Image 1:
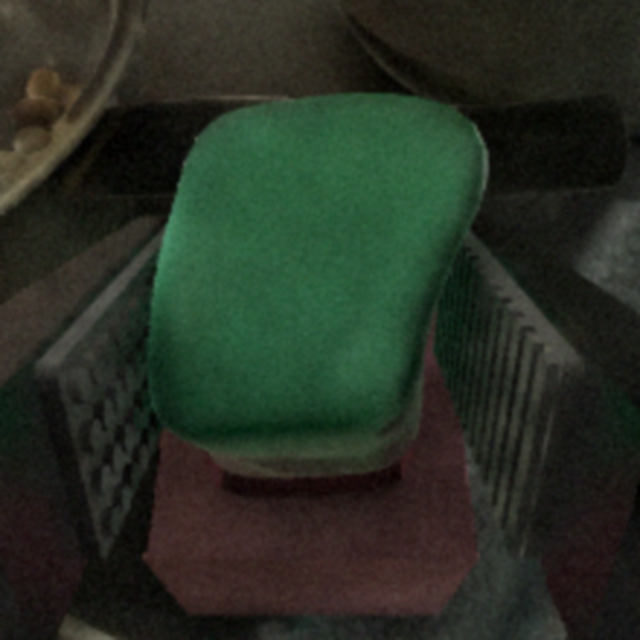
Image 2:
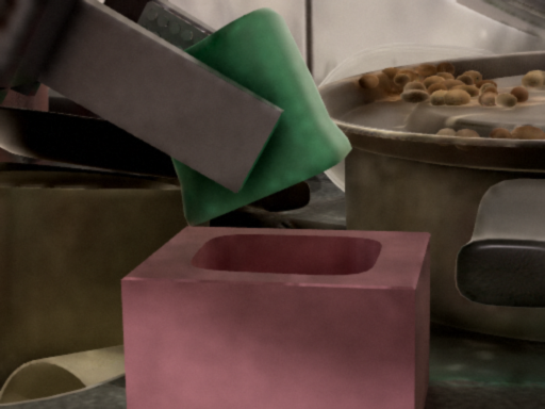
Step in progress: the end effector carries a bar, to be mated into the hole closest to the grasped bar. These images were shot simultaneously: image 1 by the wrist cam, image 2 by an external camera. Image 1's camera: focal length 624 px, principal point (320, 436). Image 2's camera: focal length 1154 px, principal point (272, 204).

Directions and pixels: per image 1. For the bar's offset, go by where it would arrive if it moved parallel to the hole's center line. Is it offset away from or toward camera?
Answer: Toward

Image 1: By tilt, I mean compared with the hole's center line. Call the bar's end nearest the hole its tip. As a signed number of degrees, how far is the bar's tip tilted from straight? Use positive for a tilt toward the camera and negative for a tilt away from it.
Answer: -23.6°
